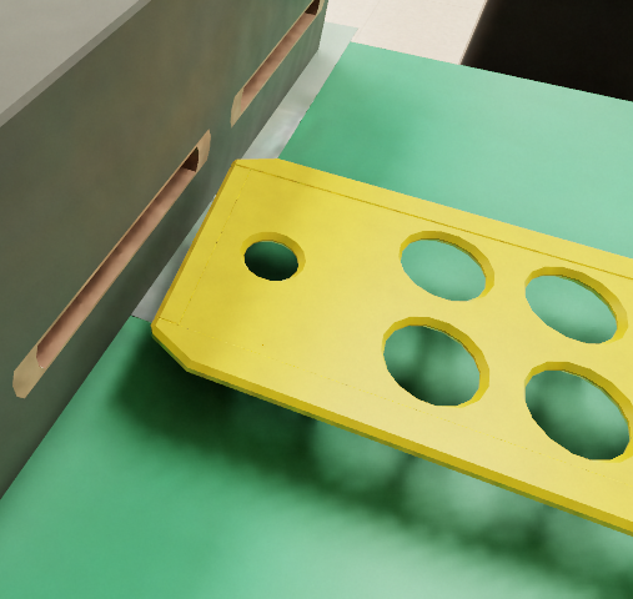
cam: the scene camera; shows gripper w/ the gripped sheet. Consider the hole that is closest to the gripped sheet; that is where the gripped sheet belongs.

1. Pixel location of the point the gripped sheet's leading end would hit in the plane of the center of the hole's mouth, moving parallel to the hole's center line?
(149, 219)
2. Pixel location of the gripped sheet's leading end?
(196, 236)
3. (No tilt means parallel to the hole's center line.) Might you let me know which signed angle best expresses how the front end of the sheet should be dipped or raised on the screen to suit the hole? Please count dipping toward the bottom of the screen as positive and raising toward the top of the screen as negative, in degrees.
-2°
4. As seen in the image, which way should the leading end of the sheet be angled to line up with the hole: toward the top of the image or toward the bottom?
top
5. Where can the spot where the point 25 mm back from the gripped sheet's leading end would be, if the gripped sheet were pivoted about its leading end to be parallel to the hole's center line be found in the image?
(331, 284)
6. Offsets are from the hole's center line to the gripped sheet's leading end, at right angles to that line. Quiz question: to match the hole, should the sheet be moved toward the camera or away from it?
Toward it
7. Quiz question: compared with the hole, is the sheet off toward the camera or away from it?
Away from it
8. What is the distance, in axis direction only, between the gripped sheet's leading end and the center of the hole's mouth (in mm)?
9.6 mm
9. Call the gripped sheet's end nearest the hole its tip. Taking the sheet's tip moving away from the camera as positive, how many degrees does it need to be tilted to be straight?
7°
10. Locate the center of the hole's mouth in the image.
(130, 243)
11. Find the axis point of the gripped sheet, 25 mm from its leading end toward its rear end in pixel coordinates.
(333, 280)
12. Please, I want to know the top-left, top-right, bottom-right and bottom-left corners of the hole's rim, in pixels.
(199, 143), (197, 169), (41, 373), (33, 350)
